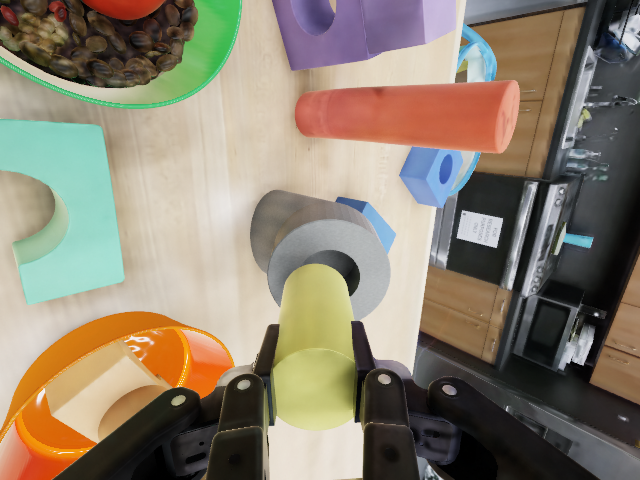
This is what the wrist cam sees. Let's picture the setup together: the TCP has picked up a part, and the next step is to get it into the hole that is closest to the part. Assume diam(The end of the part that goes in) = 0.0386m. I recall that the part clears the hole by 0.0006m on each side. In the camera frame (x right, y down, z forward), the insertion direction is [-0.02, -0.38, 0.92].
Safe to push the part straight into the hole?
No. Swing the part's back end 3° to the far side, pivoting on its leading end. Move the part 9 mm right and 1 mm to the near side. Then guide it straight in.
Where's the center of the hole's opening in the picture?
(329, 278)
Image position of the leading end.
(315, 293)
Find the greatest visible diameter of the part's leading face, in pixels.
64
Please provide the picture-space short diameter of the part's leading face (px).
57
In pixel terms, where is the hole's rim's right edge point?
(360, 276)
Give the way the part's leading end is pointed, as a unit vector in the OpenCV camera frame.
[-0.01, -0.34, 0.94]
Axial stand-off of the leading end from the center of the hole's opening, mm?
16 mm
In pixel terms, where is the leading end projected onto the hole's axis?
(330, 291)
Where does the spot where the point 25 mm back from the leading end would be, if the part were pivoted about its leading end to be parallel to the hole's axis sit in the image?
(316, 318)
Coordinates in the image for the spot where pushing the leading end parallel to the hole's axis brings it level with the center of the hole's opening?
(315, 279)
